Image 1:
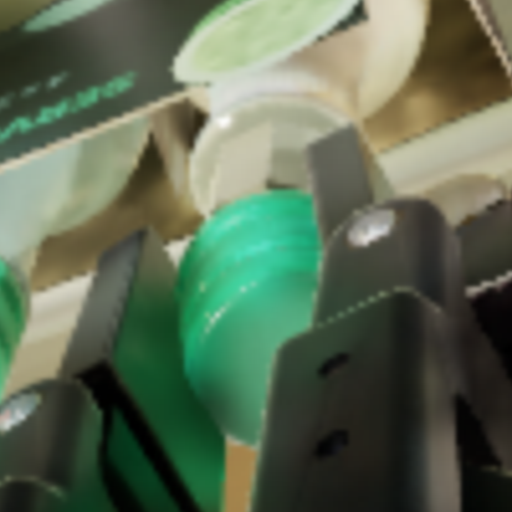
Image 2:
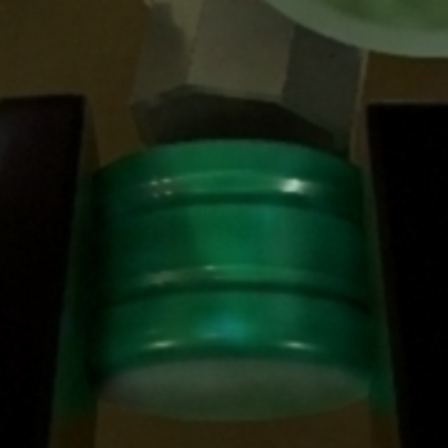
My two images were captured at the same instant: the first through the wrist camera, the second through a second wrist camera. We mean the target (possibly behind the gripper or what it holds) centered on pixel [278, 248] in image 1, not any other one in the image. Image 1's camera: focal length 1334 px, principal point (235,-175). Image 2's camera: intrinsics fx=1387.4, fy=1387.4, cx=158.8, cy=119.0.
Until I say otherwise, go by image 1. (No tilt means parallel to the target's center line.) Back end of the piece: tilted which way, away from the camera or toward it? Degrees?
Toward the camera, 4.3°
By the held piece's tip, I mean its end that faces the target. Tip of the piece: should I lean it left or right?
Right.
